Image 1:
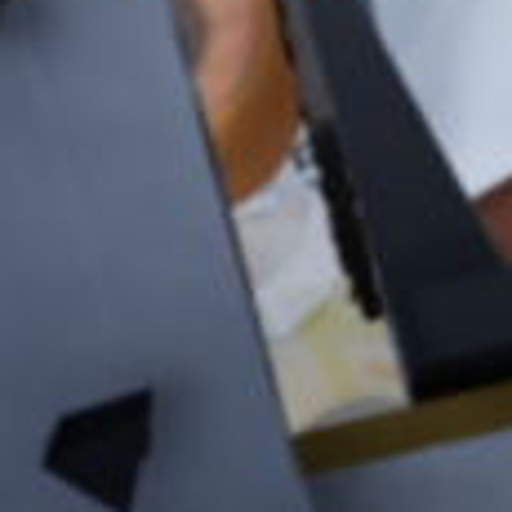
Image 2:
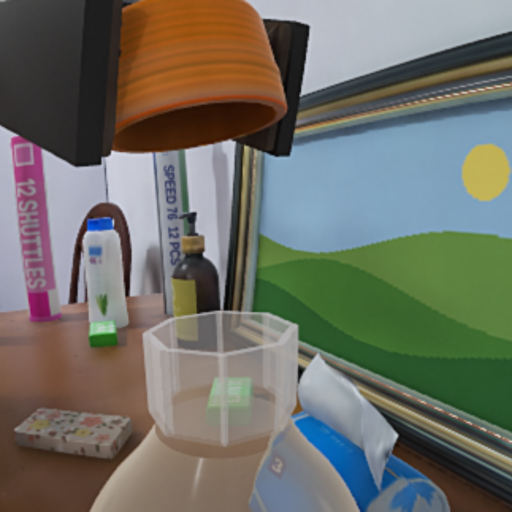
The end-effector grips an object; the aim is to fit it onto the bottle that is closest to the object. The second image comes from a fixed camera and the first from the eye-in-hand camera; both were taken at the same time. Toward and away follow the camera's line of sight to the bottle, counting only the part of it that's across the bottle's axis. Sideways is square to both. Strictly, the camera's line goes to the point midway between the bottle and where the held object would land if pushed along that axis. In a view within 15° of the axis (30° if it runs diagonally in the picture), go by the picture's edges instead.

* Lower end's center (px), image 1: [184, 113]
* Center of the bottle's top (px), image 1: [239, 224]
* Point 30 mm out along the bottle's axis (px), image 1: [186, 113]
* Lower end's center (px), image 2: [194, 129]
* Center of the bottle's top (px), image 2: [220, 329]
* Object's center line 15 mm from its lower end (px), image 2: [177, 49]
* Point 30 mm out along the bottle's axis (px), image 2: [209, 149]
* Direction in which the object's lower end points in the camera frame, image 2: [0.17, 0.99, 0.03]
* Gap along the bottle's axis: 33.8 mm
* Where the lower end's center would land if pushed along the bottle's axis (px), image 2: [207, 327]
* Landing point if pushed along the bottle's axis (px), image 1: [245, 239]
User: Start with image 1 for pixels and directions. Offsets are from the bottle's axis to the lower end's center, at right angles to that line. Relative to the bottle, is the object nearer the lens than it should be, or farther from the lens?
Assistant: Nearer
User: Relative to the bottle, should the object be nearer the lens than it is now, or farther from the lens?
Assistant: Farther
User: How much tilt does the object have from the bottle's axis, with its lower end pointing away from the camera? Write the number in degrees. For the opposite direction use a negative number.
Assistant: 8.0
